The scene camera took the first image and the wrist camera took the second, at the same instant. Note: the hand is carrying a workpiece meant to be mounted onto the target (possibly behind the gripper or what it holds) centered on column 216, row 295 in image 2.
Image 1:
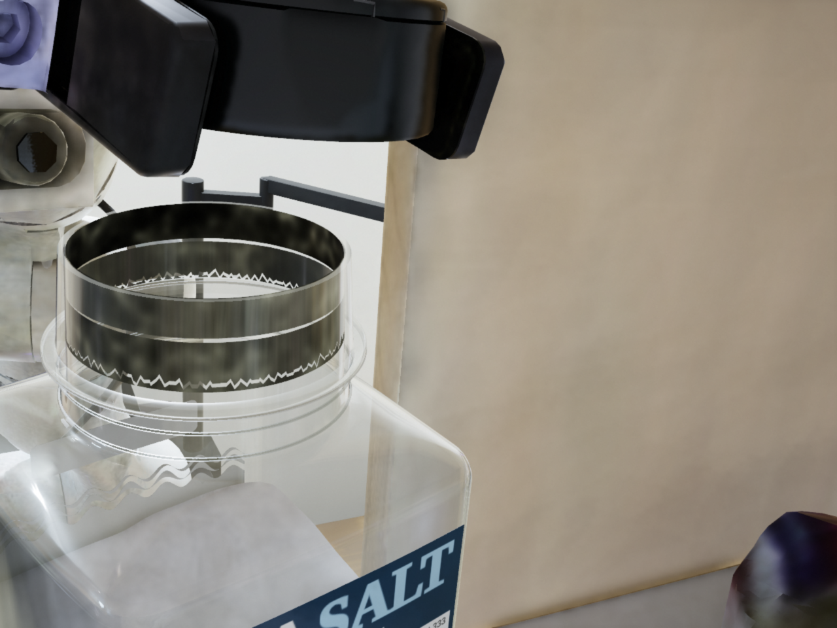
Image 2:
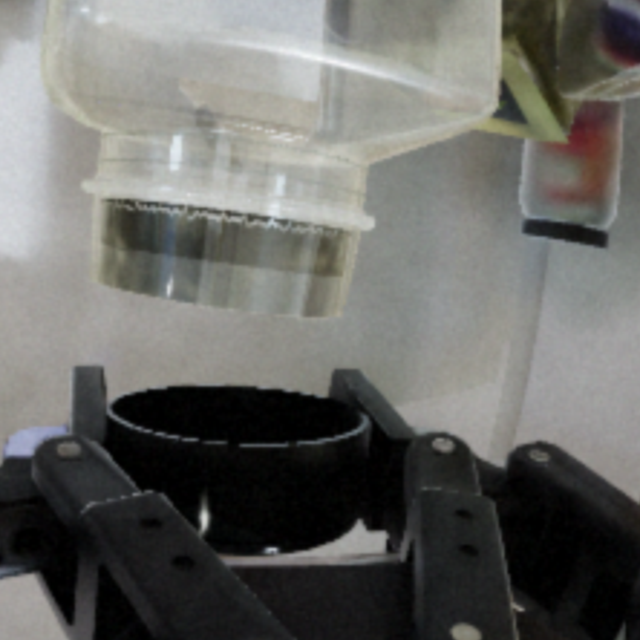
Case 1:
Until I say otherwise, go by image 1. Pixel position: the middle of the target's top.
(208, 245)
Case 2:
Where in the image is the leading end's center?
(267, 111)
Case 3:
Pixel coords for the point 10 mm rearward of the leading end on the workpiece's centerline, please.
(271, 48)
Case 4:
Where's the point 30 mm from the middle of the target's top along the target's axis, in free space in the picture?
(207, 65)
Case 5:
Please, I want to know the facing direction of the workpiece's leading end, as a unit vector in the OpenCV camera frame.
[-0.12, 0.95, 0.30]
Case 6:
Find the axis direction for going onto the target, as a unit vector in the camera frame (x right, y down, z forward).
[-0.08, 0.91, 0.40]
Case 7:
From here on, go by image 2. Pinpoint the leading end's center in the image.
(237, 410)
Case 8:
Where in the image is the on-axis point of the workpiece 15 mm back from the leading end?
(232, 480)
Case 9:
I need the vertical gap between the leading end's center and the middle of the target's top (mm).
22.8 mm
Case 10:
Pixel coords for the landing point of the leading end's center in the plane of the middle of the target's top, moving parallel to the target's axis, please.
(255, 298)
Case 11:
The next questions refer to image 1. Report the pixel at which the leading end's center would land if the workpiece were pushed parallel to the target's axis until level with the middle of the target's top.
(264, 242)
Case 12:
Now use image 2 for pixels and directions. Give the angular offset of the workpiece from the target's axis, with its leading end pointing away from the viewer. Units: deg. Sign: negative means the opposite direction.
+1.1
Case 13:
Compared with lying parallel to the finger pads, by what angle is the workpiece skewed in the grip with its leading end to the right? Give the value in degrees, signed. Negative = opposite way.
-0.1
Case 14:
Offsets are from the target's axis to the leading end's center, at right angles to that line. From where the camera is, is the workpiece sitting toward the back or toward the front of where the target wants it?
back
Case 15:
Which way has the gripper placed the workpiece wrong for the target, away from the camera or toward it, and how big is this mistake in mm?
Away from the camera, 6.0 mm.
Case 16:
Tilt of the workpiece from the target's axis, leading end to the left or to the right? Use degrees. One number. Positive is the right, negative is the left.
-6.1
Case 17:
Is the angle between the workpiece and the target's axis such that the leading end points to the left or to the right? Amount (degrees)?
left, 6.1°
